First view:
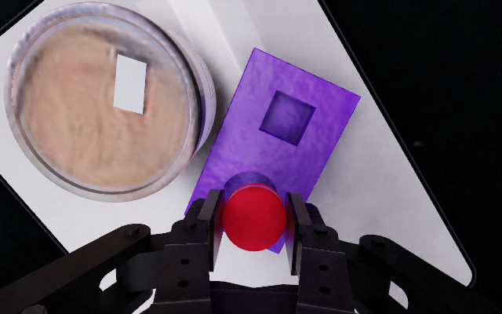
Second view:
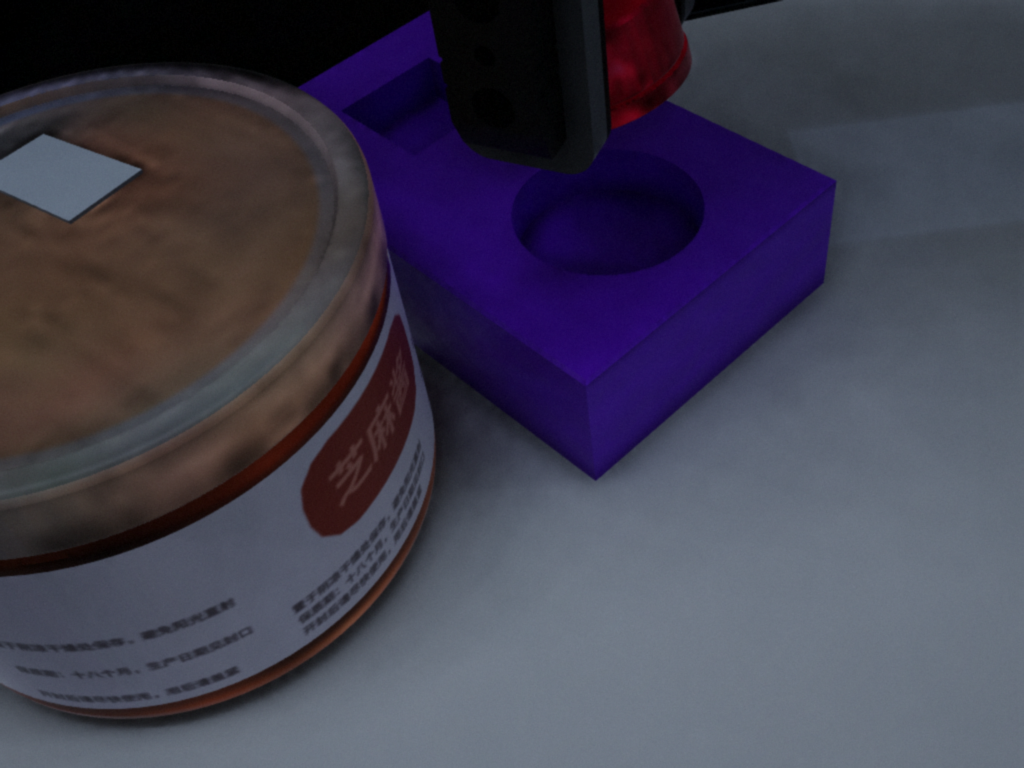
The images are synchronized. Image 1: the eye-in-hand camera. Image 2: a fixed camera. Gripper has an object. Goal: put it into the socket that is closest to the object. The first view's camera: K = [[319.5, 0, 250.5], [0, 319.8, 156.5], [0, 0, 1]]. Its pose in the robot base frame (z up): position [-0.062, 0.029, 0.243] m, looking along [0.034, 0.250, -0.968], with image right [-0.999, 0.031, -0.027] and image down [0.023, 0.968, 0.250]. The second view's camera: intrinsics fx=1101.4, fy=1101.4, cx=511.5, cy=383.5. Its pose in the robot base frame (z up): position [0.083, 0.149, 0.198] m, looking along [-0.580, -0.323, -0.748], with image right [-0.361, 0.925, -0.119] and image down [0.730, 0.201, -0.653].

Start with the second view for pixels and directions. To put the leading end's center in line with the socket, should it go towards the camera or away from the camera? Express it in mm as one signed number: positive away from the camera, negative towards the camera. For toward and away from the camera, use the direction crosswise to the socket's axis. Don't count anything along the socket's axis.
-3.6
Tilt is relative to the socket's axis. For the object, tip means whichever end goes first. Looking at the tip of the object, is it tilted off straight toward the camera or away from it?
Toward
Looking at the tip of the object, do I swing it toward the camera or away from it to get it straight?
Away
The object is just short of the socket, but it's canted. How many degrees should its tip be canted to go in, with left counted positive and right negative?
+12.7°
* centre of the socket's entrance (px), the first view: (249, 199)
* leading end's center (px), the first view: (254, 213)
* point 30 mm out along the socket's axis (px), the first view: (247, 223)
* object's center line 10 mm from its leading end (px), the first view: (254, 217)
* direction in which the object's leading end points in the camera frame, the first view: [0.02, -0.01, 1.00]
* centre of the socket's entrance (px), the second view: (606, 208)
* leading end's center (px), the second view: (597, 84)
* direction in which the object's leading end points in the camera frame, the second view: [0.33, 0.69, 0.64]
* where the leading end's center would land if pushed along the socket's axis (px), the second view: (605, 195)
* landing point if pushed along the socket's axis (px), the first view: (255, 196)
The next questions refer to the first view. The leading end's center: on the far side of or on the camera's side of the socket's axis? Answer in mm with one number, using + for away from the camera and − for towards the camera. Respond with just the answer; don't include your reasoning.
-1.7
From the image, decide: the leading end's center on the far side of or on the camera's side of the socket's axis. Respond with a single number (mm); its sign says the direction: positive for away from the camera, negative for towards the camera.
-1.7
